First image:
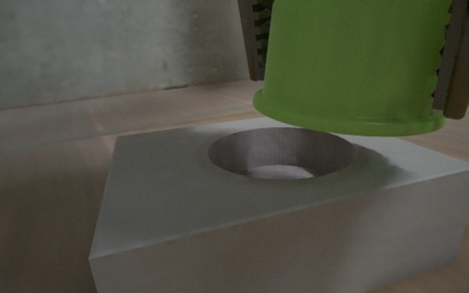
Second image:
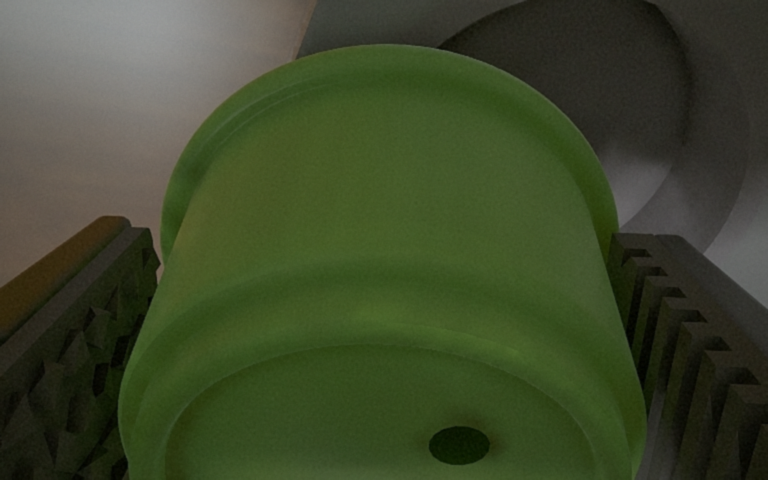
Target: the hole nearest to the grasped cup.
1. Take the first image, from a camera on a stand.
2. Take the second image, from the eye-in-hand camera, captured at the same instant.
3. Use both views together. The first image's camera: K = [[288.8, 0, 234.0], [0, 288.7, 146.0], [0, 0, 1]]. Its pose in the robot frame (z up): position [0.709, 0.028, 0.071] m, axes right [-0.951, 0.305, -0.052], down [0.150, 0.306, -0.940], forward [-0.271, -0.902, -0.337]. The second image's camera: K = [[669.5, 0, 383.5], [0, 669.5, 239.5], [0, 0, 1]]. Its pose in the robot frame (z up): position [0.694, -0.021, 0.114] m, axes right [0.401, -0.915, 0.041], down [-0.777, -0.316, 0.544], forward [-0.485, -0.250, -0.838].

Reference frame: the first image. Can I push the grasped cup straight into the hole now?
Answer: No. Tilt the grasped cup's tail end 4° to the left, pivoting on its leading end. Move the grasped cup 0.019 m to the left and 0.015 m further from the camera. Then guide it straight in.

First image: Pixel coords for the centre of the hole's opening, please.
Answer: x=279, y=147

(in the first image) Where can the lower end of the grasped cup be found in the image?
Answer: x=340, y=108

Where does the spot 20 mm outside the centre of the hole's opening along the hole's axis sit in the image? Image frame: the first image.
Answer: x=279, y=92

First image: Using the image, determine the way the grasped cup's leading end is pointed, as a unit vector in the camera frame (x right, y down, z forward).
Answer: [-0.02, 0.93, 0.36]

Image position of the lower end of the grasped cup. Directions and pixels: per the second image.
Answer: x=388, y=259

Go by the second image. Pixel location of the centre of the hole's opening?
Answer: x=553, y=191

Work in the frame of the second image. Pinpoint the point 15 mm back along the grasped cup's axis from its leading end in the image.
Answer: x=384, y=353

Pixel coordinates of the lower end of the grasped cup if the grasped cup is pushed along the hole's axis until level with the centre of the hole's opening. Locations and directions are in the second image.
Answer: x=382, y=184

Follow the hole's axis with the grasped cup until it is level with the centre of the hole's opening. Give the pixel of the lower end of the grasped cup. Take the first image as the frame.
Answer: x=336, y=165

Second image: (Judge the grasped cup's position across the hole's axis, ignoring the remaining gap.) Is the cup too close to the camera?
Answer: Yes.

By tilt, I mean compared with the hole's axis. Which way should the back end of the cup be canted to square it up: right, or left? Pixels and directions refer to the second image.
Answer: It should be canted right.

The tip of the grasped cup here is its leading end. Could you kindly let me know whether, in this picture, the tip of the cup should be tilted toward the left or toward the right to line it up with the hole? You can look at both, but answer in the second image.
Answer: The tip should be tilted toward the left.
